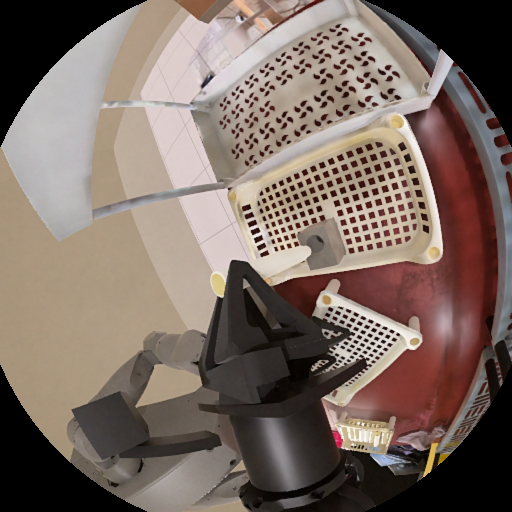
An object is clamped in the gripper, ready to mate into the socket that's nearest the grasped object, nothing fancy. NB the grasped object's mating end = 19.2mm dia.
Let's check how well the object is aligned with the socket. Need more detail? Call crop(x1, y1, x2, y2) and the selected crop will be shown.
crop(250, 200, 350, 300)
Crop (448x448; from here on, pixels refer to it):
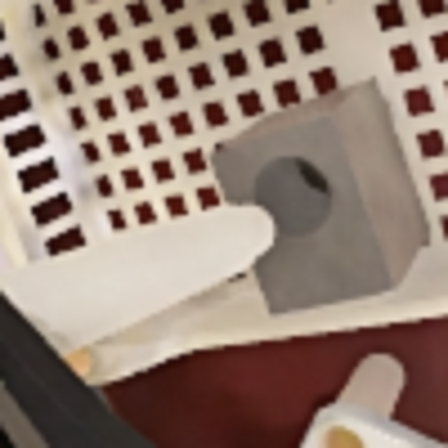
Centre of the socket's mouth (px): (291, 196)
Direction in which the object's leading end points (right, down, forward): [0.64, -0.19, 0.74]

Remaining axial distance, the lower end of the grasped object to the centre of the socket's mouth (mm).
Unclear from this far: about 0 to 24 mm. A closer look would settle it.
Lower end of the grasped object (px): (251, 229)
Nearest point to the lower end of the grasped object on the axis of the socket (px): (272, 215)
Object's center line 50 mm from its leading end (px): (162, 264)
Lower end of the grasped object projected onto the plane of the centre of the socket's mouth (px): (271, 211)

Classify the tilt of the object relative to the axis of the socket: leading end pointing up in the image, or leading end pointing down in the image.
Down
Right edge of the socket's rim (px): (331, 207)

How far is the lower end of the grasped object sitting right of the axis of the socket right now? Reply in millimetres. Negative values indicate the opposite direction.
-5.8

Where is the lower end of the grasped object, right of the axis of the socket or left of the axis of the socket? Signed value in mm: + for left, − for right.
+5.8
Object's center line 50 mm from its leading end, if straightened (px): (172, 302)

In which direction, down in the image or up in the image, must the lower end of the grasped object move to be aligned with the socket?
Up

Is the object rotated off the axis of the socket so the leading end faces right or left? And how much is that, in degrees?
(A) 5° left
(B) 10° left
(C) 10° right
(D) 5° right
D

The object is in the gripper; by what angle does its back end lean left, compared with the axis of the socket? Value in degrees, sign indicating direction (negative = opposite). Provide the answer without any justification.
+5
